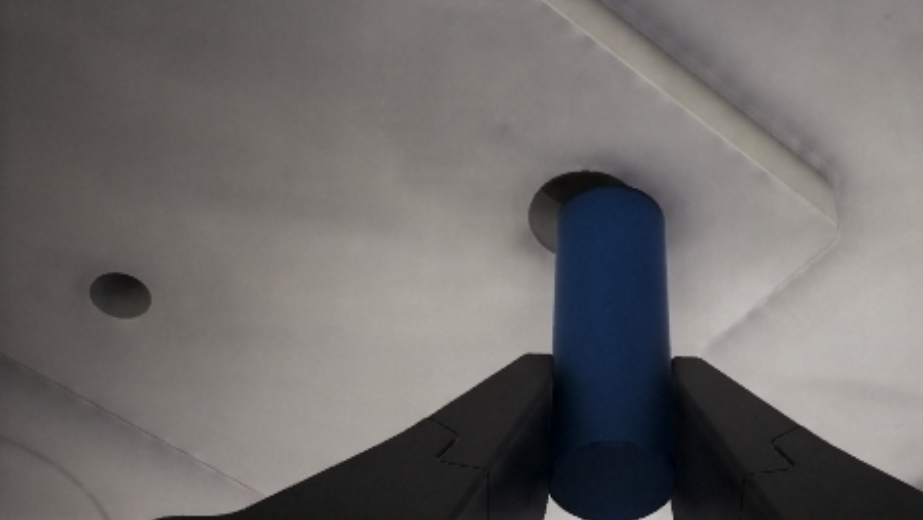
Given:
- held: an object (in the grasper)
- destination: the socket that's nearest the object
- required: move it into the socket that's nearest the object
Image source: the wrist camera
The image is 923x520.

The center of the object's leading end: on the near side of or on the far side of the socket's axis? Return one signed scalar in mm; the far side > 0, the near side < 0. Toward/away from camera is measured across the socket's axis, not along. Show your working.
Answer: Leading end at (610, 222), socket at (585, 217)
Gap along the axis ≈ 1.6 mm
Pushed straight in, it lands at (610, 216)
Its miss has a component of 1.7 px to the near side
Scale that way ≈ 5.35 px/mm
Offset = 1.7 / 5.35 = 0.3 mm
So: -0.3
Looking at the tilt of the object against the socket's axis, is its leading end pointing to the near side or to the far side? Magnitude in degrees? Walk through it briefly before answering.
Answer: Leading end at (610, 222)
30 mm back along its center line: (611, 373)
If it were straight, that would be at (611, 361)
The difference has a component of 12.6 px to the far side
At about 5.6 px/mm, that's 12.6 / 5.6 = 2.2 mm
Its back end leans asin(2.2 / 30) = 4° that way, so its leading end points to the near side
So: near side, 4°
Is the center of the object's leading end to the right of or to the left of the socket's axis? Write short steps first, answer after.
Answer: Leading end at (610, 222), socket at (585, 217)
Gap along the axis ≈ 1.6 mm
Pushed straight in, it lands at (610, 216)
Its miss has a component of 25.2 px right
Scale that way ≈ 6.72 px/mm
Offset = 25.2 / 6.72 = 3.8 mm
So: right
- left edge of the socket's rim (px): (528, 217)
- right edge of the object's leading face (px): (664, 223)
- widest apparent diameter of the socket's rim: 113 px
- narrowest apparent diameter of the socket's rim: 89 px
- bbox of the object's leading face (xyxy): [557, 181, 664, 262]
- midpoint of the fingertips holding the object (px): (617, 378)
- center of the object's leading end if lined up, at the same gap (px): (585, 224)
